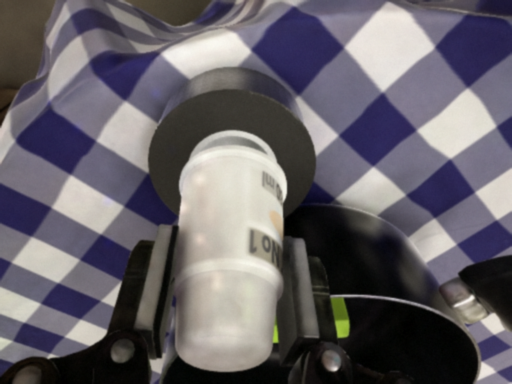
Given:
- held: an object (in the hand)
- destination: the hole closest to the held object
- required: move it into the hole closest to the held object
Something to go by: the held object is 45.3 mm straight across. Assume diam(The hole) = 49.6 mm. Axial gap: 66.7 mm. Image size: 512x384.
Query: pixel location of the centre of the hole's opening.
(233, 171)

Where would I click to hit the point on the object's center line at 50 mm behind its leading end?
(227, 292)

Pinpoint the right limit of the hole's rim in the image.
(271, 172)

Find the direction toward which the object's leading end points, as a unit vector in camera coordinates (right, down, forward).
[0.00, -0.71, 0.70]

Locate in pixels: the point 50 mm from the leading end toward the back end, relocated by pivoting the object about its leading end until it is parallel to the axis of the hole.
(232, 275)

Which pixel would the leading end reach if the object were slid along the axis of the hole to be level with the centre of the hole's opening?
(234, 122)

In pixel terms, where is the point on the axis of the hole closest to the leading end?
(231, 244)

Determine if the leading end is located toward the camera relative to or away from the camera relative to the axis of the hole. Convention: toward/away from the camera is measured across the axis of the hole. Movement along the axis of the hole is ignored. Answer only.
Toward

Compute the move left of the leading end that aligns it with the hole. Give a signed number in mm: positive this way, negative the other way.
0.4

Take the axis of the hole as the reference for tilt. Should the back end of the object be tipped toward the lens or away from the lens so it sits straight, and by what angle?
Toward the lens, 10.7°

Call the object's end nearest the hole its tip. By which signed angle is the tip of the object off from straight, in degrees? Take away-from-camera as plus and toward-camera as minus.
-10.7°
